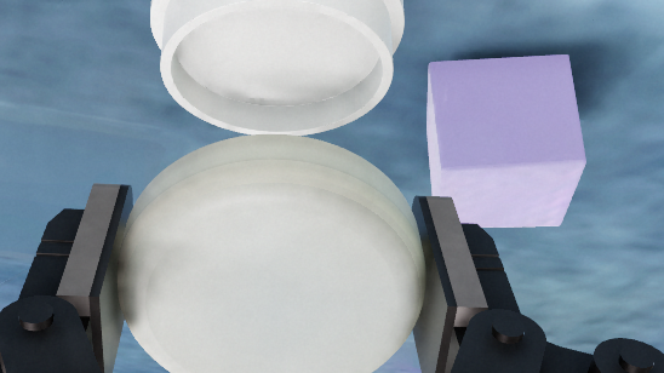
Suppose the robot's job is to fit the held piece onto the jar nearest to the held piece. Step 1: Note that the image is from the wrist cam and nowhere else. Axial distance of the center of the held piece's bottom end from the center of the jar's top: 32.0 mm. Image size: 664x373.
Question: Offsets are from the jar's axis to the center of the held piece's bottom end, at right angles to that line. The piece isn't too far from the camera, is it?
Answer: Yes, it is.

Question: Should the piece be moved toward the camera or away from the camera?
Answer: toward the camera

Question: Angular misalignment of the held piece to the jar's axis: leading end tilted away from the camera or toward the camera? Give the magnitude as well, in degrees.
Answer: Away, 26°

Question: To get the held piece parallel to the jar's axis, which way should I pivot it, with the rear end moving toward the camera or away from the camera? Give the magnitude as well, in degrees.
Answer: Away, 26°
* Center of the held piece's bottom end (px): (272,257)
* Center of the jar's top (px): (277,75)
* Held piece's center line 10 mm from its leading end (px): (272,293)
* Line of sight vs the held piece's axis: 40°
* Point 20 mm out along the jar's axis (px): (276,167)
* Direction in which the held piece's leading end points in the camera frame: [-0.03, -0.61, 0.79]
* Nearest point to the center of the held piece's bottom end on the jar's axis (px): (275,226)
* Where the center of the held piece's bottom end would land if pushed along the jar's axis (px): (274,113)
